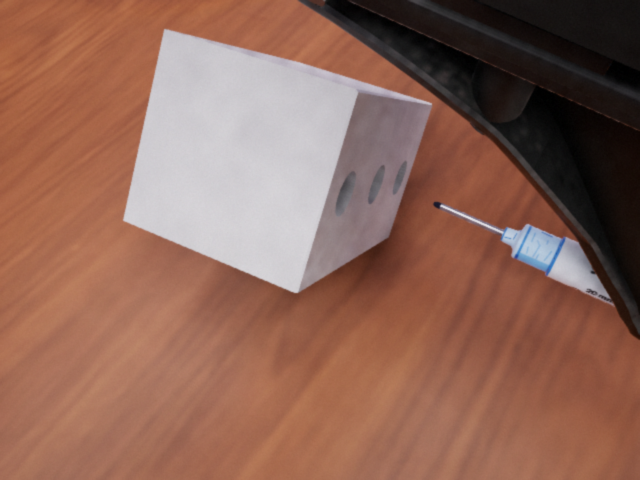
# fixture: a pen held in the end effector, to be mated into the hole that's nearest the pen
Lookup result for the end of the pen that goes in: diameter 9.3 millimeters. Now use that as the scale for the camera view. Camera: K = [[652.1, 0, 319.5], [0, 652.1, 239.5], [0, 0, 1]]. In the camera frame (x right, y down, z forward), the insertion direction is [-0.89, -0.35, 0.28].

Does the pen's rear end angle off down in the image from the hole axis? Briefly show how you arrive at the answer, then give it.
Leading end at (433, 203)
30 mm back along its center line: (543, 251)
If it were straight, that would be at (547, 243)
The difference has a component of 8.5 px down in the image
At about 4.03 px/mm, that's 8.5 / 4.03 = 2.1 mm
Its rear end leans asin(2.1 / 30) = 4° that way, so its leading end points up in the image
Final answer: yes
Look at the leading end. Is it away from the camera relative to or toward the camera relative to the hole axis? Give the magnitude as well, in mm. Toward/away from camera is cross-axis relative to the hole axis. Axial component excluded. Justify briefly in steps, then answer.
Leading end at (433, 203), hole at (376, 184)
Gap along the axis ≈ 16.0 mm
Pushed straight in, it lands at (377, 183)
Its miss has a component of 0.3 px away from the camera
Scale that way ≈ 0.85 px/mm
Offset = 0.3 / 0.85 = 0.4 mm
Final answer: away, 0.4 mm
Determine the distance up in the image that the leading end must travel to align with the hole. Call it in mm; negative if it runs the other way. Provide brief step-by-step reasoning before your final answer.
Leading end at (433, 203), hole at (376, 184)
Gap along the axis ≈ 16.0 mm
Pushed straight in, it lands at (377, 183)
Its miss has a component of 1.7 px up in the image
Scale that way ≈ 3.74 px/mm
Offset = 1.7 / 3.74 = 0.5 mm
Final answer: -0.5
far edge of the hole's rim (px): (380, 186)
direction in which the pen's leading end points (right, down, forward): [-0.87, -0.42, 0.28]
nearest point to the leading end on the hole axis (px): (432, 204)
